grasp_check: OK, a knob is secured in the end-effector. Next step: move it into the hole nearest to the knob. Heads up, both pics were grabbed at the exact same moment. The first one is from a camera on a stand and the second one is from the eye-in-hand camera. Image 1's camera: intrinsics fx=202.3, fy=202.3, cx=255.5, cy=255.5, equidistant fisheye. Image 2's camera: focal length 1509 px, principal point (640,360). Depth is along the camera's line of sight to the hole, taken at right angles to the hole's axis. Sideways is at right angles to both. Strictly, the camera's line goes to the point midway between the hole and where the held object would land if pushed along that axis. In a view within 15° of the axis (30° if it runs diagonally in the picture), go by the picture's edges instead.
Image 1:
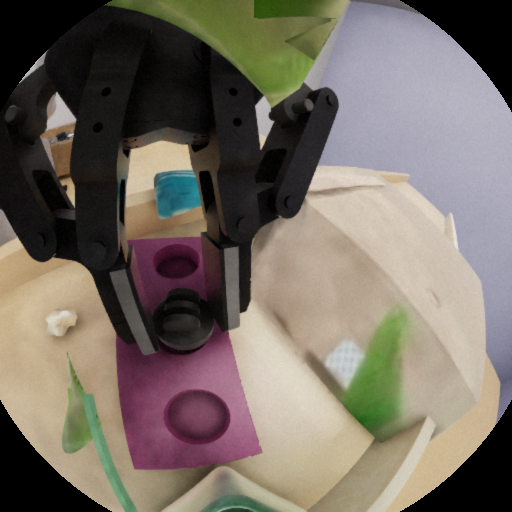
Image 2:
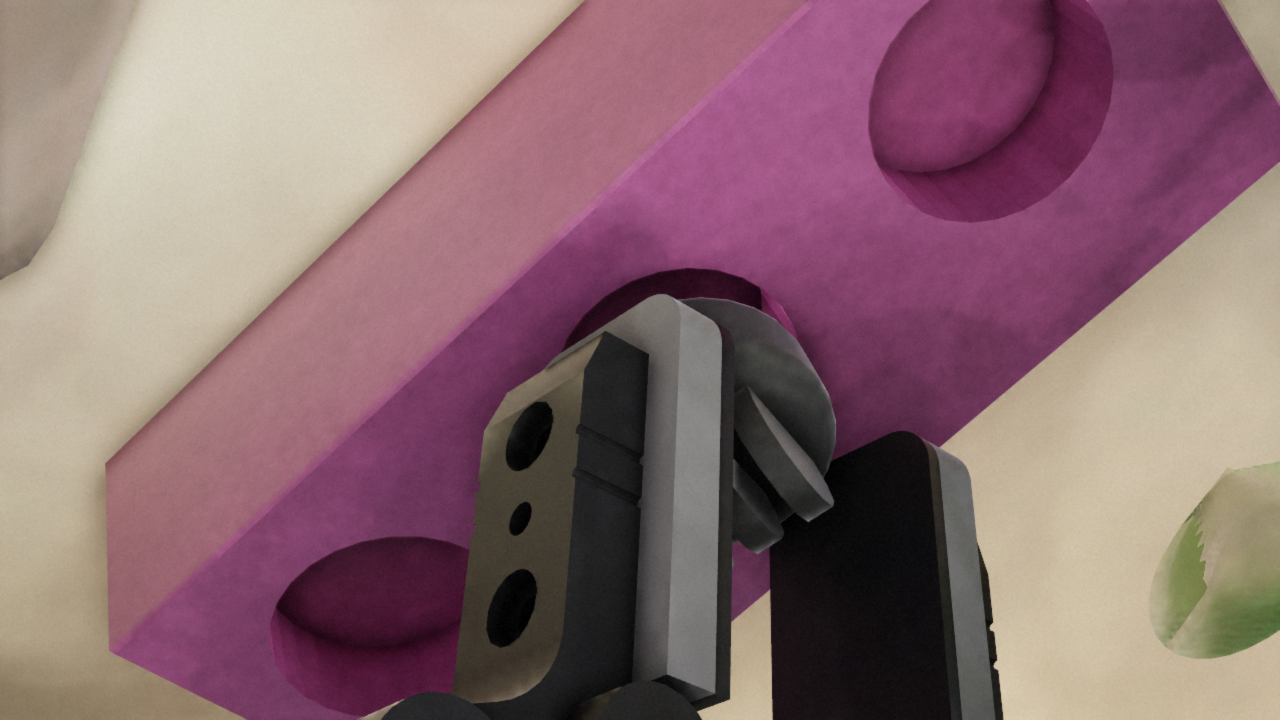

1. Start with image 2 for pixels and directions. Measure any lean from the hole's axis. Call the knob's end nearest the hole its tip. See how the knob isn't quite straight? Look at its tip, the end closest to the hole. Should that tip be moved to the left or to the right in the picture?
Left
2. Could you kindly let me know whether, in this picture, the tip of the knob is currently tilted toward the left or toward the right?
The tip is tilted toward the right.
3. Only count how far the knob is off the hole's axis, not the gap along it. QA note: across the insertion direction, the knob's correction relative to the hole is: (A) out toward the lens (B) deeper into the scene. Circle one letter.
B
